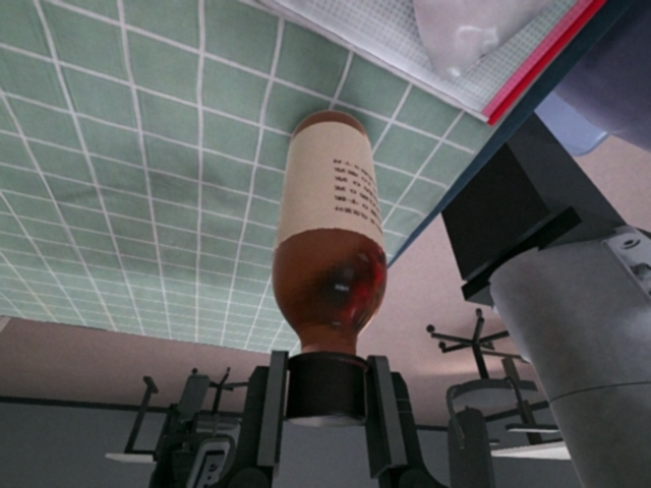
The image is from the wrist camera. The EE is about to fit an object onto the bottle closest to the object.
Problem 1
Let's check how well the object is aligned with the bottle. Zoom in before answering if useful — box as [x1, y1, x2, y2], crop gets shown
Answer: [240, 290, 430, 480]
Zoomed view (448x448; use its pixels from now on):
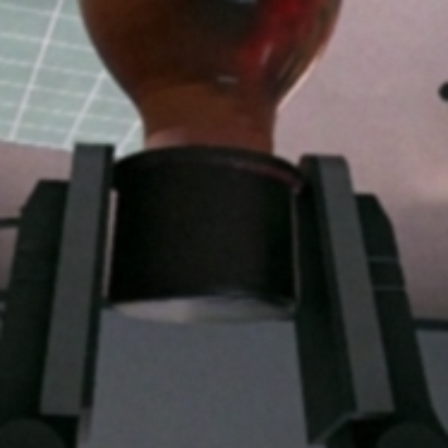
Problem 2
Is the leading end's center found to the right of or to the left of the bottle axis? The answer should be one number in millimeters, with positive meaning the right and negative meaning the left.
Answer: -0.5
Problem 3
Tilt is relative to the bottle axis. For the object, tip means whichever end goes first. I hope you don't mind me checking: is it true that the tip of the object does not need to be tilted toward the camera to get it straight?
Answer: Yes
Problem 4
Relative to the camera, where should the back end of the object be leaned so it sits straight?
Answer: Toward the camera
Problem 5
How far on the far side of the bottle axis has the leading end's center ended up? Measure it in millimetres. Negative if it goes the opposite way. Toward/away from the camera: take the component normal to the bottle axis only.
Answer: -15.0
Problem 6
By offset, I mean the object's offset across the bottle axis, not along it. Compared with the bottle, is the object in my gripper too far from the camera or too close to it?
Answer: It's too close to the camera.
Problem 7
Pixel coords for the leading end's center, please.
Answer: x=205, y=175
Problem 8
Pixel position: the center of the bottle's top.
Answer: x=208, y=149
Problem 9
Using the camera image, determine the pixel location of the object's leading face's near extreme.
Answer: x=205, y=143
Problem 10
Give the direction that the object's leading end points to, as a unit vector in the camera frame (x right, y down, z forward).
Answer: [0.02, -0.80, 0.60]
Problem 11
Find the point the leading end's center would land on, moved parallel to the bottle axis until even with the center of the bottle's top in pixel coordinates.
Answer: x=206, y=120
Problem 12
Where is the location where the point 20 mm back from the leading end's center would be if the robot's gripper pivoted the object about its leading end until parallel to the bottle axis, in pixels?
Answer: x=204, y=305
